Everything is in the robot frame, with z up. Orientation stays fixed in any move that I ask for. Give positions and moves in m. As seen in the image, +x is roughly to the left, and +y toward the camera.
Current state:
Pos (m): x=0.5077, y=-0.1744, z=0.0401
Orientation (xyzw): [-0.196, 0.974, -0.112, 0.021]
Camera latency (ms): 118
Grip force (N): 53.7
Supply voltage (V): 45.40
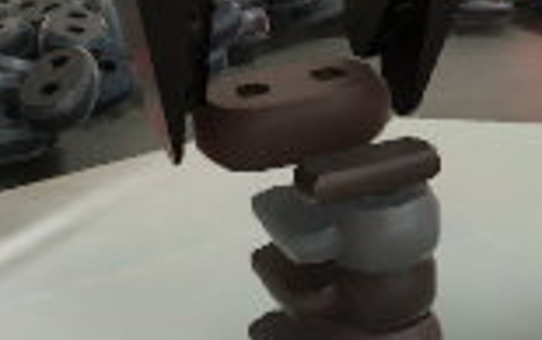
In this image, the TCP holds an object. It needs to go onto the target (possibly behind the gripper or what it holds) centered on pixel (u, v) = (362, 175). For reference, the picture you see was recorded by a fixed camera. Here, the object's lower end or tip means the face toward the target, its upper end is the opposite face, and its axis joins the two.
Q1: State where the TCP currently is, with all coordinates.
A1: x=0.5077, y=-0.1744, z=0.0401

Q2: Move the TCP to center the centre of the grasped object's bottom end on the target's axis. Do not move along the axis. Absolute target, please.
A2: x=0.5005, y=-0.1748, z=0.0401

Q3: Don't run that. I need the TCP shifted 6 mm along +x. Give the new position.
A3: x=0.5137, y=-0.1744, z=0.0401
